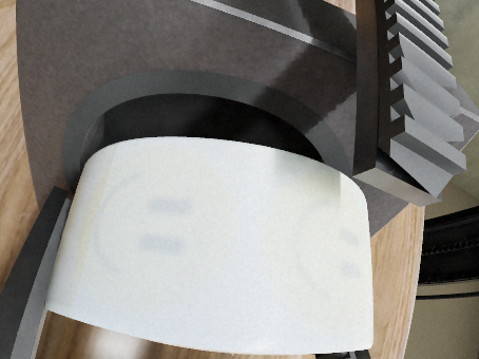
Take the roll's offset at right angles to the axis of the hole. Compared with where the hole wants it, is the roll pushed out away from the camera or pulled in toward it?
Pulled in
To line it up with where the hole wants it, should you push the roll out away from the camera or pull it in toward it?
Push out
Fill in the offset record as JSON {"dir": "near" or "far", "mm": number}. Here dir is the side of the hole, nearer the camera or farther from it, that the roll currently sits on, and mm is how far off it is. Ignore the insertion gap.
{"dir": "near", "mm": 6}
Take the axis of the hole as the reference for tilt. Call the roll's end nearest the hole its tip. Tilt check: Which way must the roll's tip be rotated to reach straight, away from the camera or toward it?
The tip must be rotated 15° away from the camera.
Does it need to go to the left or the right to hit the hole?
left
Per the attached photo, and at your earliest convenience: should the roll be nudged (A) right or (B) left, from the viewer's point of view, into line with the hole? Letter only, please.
B
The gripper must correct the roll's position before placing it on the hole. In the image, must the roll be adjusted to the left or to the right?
To the left
